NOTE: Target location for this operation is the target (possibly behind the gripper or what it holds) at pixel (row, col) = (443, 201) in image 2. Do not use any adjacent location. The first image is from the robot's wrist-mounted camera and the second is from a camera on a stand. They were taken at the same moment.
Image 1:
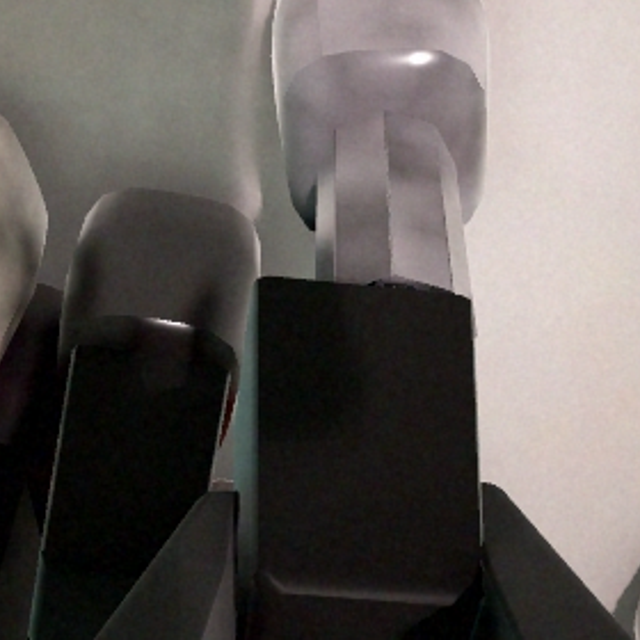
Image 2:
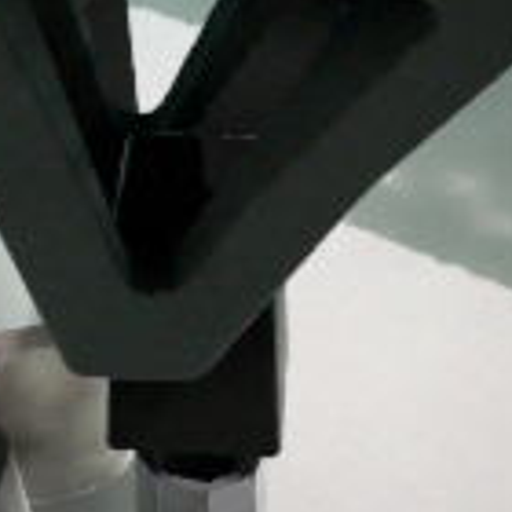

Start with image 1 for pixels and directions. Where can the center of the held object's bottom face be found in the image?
[350, 368]
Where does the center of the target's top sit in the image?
[395, 338]
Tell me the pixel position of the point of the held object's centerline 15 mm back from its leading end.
[352, 493]
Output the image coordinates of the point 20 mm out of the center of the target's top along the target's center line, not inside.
[404, 502]
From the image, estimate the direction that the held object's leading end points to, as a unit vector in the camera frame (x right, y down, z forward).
[-0.01, -0.57, 0.82]
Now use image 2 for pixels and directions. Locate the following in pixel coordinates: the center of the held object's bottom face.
[199, 392]
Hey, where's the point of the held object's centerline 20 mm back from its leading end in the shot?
[198, 257]
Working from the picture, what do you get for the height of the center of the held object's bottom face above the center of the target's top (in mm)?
4.0
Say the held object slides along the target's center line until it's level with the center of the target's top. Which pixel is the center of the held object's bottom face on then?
[199, 417]
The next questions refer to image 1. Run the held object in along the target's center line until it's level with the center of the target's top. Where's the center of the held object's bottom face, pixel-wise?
[349, 338]
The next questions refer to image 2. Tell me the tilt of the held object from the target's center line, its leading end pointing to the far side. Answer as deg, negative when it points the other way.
0
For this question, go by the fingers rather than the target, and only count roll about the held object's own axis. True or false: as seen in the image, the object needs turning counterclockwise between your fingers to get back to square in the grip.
True
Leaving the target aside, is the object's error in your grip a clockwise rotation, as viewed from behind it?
Yes
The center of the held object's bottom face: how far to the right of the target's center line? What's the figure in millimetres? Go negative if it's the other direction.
-0.3
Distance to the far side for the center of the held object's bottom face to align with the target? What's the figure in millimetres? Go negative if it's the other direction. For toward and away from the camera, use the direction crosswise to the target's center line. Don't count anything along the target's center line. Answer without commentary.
-4.2
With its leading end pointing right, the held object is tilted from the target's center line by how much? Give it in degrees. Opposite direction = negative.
0
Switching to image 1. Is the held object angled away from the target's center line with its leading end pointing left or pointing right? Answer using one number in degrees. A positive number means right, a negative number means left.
0
